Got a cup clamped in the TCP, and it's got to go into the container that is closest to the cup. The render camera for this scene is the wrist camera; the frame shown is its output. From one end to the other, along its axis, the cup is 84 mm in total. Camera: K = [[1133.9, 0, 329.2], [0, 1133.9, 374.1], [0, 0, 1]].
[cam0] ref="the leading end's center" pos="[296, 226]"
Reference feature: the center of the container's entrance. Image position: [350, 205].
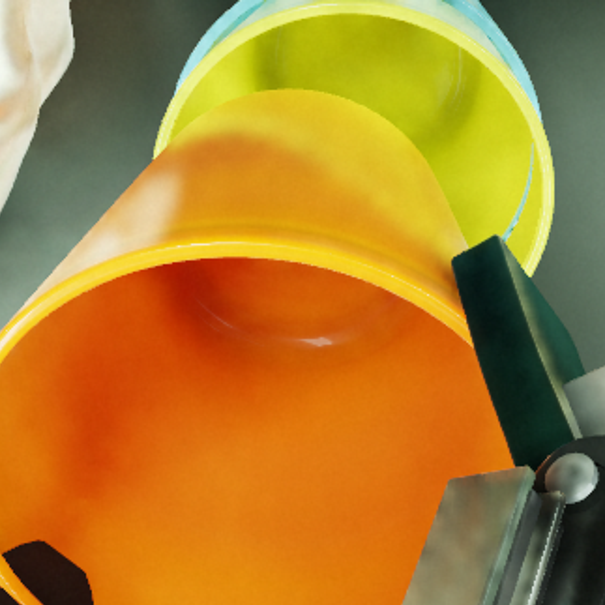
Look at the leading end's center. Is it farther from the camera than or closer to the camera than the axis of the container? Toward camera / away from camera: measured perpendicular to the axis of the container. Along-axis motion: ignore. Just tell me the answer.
Farther

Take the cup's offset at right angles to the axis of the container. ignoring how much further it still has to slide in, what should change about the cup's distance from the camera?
make it closer

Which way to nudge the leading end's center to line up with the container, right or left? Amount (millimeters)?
9.6 mm right

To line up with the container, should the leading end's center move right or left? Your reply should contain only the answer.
Right

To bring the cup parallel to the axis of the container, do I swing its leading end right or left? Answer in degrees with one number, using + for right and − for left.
1.4

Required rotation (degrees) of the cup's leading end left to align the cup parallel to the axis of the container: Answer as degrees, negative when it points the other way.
-1.4

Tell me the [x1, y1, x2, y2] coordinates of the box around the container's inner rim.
[162, 14, 542, 363]

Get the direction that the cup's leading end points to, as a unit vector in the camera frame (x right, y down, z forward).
[0.04, -0.55, 0.84]

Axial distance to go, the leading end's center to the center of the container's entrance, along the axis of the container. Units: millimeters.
5.7 mm

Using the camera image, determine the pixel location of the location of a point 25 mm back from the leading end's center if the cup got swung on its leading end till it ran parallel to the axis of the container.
[283, 290]

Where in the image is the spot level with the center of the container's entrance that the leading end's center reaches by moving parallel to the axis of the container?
[299, 213]
